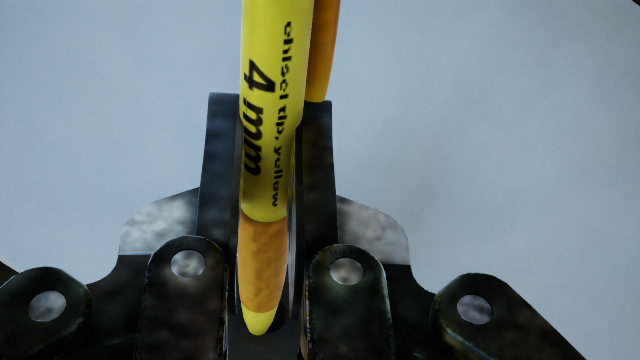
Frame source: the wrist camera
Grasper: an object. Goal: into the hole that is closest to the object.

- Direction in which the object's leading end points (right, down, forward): [-0.09, 0.67, 0.74]
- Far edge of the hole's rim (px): (267, 296)
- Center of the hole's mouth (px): (266, 314)
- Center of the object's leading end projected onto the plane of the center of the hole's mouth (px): (257, 328)
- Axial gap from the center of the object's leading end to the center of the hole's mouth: 0.7 mm
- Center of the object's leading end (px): (257, 327)
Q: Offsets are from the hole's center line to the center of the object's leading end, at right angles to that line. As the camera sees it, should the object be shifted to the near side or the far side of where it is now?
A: the far side
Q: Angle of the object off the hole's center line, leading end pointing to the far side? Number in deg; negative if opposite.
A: -1
